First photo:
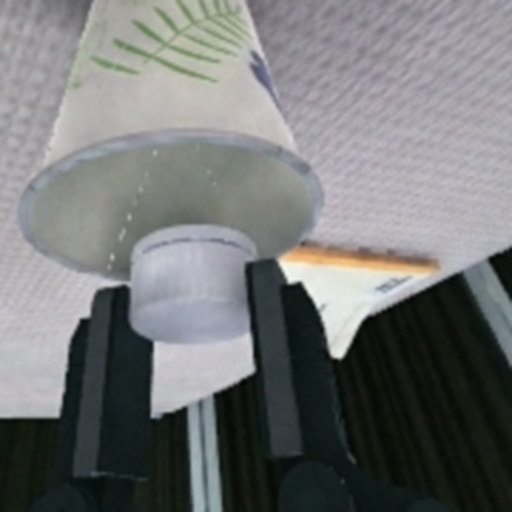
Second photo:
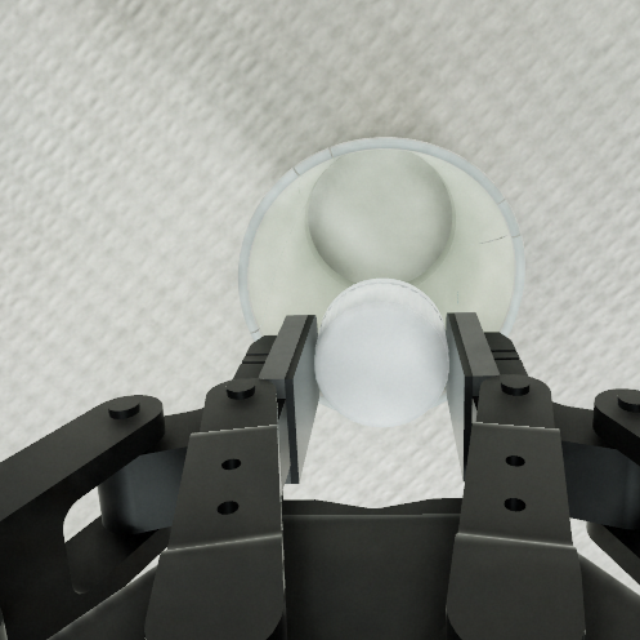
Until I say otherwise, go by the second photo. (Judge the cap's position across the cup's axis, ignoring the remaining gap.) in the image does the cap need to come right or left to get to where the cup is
right

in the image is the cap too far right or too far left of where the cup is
too far left

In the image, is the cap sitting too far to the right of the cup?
No

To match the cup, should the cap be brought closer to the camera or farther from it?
Closer

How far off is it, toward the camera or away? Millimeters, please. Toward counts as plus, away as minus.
-13.5 mm

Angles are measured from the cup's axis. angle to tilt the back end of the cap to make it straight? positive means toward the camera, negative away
-2.4°

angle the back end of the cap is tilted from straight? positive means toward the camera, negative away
+2.4°

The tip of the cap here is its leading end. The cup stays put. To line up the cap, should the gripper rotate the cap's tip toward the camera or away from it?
Rotate the tip 2.4° toward the camera.
